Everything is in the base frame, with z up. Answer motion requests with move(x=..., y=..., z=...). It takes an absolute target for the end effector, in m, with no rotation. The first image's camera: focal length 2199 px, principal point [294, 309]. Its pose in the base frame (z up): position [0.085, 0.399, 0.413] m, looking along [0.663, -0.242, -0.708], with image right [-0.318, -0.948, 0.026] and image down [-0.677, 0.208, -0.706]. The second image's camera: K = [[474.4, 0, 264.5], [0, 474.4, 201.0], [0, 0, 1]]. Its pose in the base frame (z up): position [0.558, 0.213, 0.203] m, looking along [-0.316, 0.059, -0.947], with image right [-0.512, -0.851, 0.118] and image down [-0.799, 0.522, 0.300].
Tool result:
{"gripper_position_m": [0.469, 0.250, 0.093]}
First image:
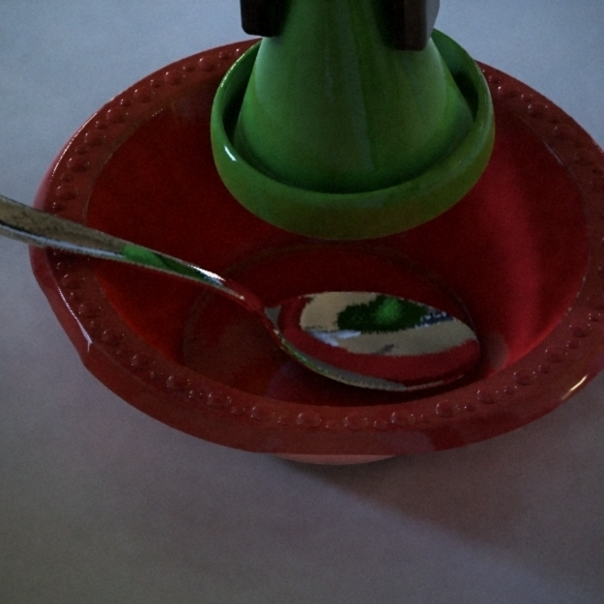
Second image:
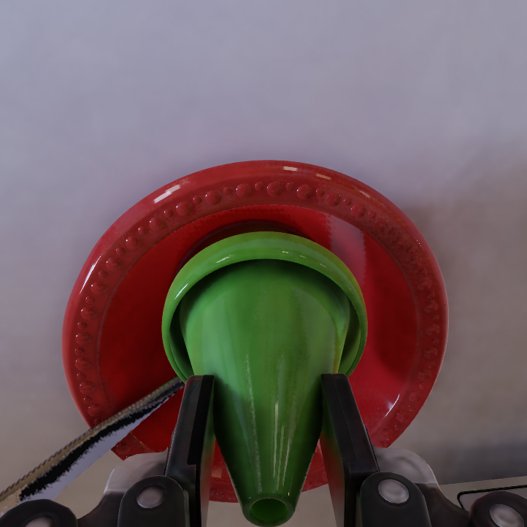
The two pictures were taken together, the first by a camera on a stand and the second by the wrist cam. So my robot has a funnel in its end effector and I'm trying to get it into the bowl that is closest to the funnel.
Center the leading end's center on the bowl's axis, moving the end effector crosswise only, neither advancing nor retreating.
move(x=0.450, y=0.261, z=0.093)

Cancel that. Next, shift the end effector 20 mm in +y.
move(x=0.469, y=0.270, z=0.093)
